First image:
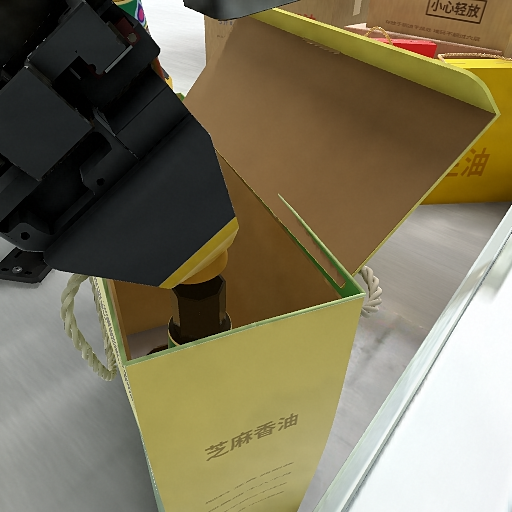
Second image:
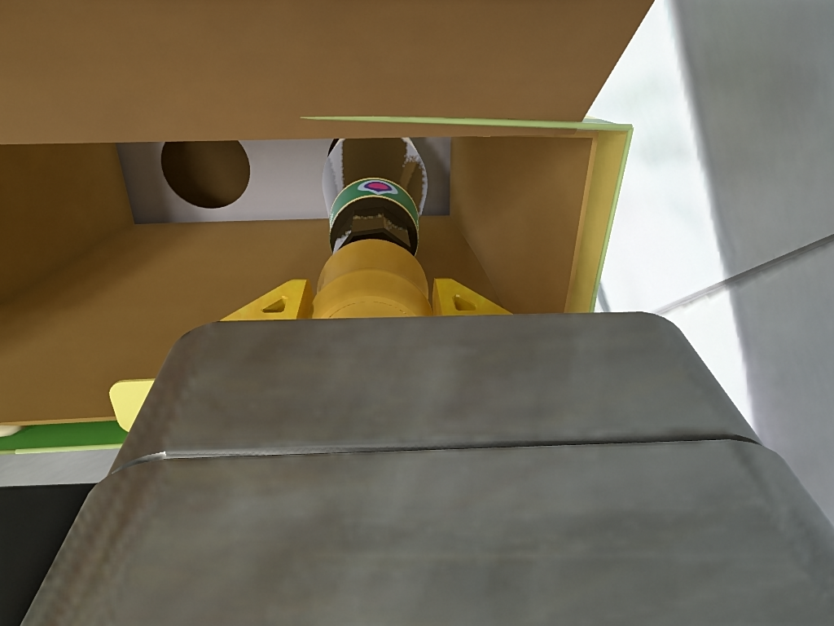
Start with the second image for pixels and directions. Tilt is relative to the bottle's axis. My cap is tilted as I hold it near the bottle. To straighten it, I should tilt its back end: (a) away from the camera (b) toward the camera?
b

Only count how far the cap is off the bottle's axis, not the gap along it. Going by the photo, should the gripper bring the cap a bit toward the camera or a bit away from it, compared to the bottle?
A bit toward the camera, 2 mm.

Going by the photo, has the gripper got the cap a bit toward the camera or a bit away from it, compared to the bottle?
A bit away from the camera, 2 mm.

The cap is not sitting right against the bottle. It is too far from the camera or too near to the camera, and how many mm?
Too far from the camera, by 2 mm.
